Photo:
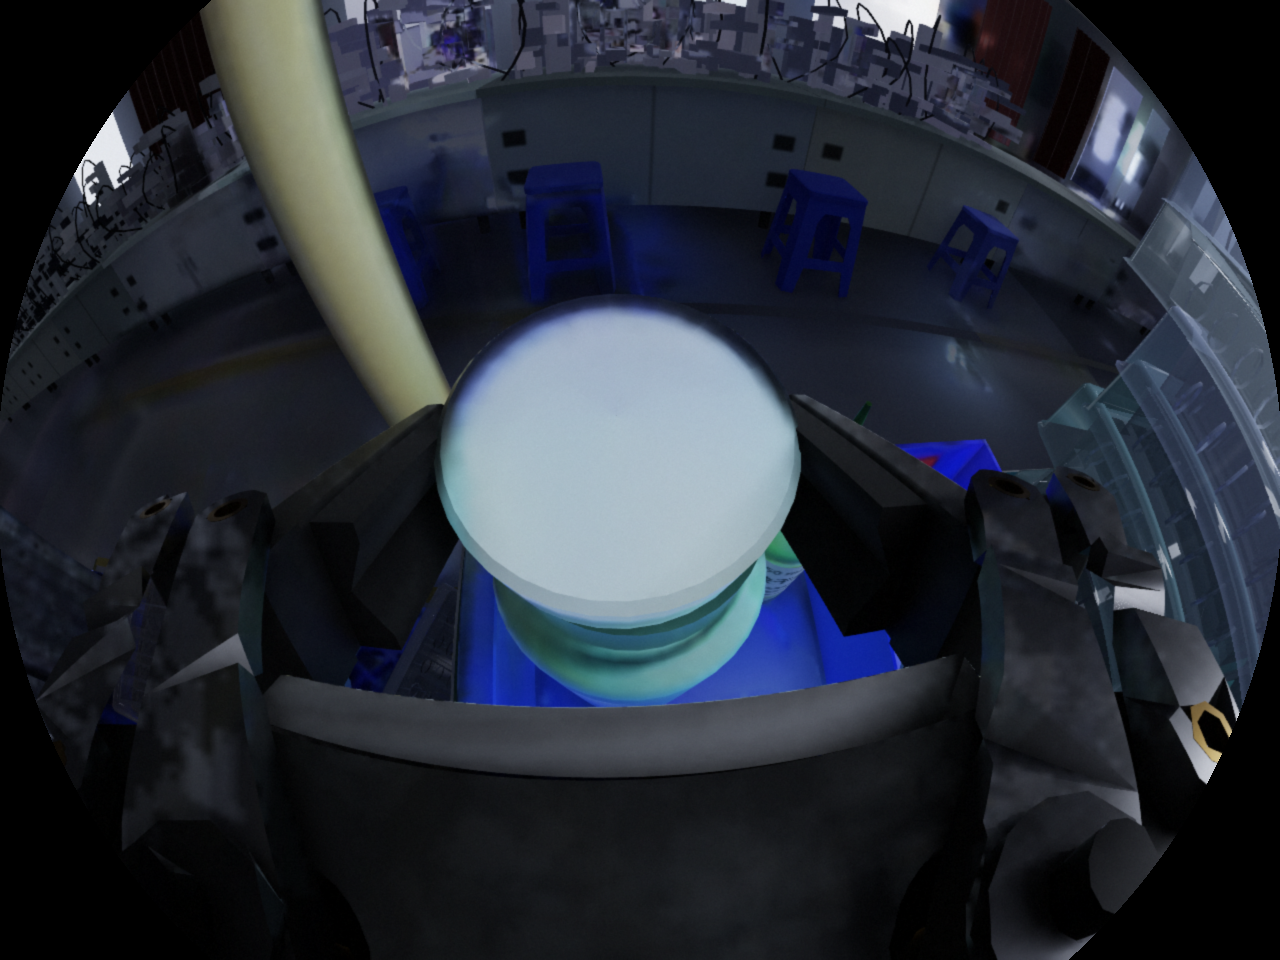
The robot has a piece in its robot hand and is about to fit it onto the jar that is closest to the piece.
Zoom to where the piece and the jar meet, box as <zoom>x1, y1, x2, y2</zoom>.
<zoom>420, 260, 880, 720</zoom>
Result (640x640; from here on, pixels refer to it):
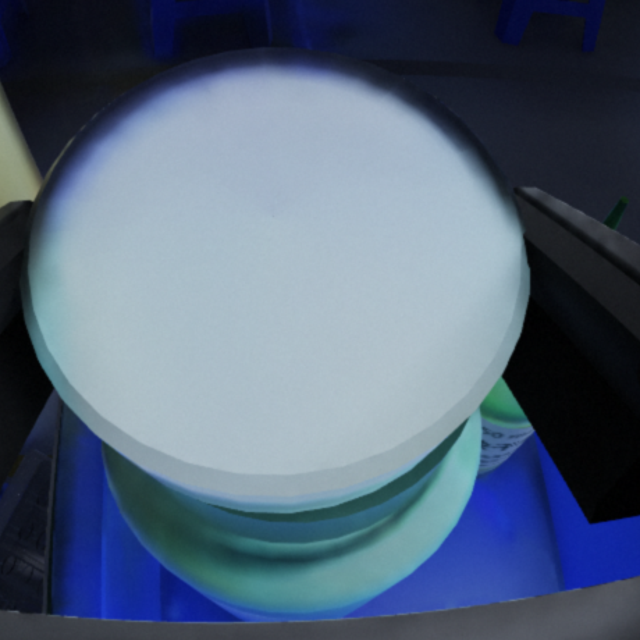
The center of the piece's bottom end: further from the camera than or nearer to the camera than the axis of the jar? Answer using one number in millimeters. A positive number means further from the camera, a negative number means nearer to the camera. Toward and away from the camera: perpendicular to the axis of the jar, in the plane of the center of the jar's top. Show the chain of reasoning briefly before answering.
Leading end at [275, 288], jar at [293, 328]
Gap along the axis ≈ 5.6 mm
Pushed straight on, it lands at [276, 308]
Its miss has a component of 20.5 px further from the camera
Scale that way ≈ 5.47 px/mm
Offset = 20.5 / 5.47 = 3.7 mm
Answer: +3.7
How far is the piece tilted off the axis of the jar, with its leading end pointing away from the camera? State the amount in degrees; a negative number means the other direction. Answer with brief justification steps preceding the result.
Leading end at [275, 288]
10 mm back along its center line: [274, 256]
If it were straight, that would be at [274, 248]
The difference has a component of 7.1 px nearer to the camera
At about 5.82 px/mm, that's 7.1 / 5.82 = 1.2 mm
Its back end leans asin(1.2 / 10) = 7° that way, so its leading end points further from the camera
Answer: +7
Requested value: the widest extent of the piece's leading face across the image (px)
428
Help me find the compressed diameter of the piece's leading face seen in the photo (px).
388
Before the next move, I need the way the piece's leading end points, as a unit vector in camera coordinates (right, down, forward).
[-0.03, 0.42, 0.91]
